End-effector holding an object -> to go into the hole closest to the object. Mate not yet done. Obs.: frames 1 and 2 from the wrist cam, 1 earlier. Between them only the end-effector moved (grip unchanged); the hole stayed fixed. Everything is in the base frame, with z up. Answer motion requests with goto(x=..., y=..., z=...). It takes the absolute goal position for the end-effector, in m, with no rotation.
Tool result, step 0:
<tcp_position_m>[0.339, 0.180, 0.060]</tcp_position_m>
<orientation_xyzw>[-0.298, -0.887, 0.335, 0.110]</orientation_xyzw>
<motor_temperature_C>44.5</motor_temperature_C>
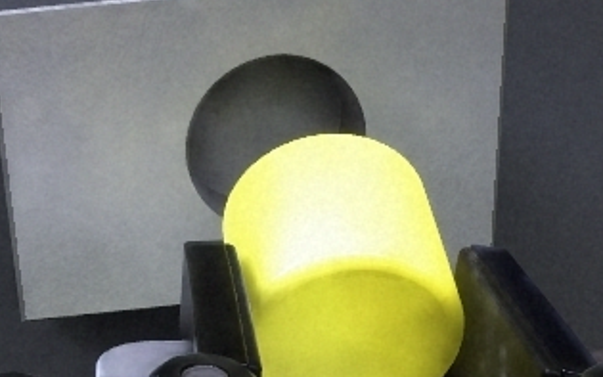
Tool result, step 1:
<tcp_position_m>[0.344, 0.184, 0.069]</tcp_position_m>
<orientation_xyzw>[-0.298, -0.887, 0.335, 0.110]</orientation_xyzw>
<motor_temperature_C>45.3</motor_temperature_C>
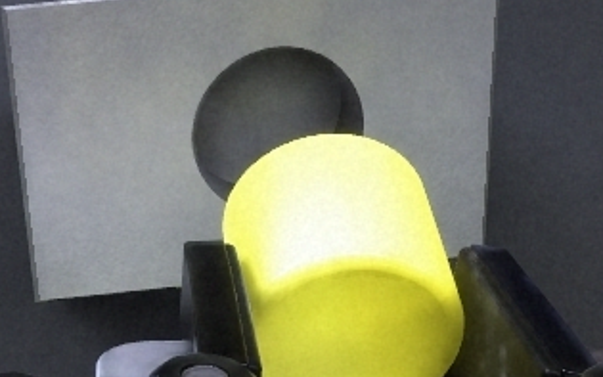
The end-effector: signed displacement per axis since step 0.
[0.005, 0.004, 0.009]
